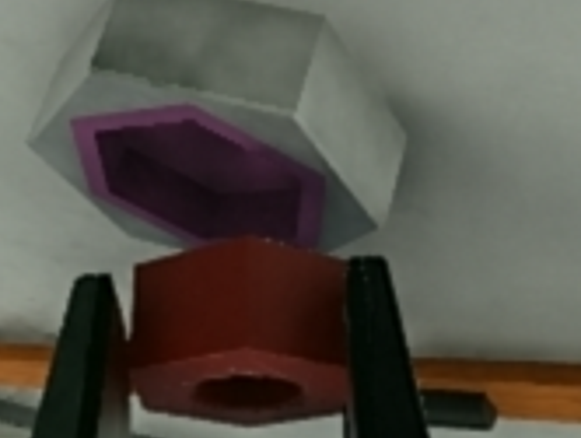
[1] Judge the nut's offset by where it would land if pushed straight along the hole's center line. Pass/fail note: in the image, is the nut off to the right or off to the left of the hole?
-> Off to the right
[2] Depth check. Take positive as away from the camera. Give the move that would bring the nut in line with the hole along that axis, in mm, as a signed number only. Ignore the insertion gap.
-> +5.8
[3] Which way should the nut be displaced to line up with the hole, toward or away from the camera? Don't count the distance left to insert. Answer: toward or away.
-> away
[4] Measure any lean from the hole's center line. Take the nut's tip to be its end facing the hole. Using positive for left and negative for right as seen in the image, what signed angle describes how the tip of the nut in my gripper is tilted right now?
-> 15°
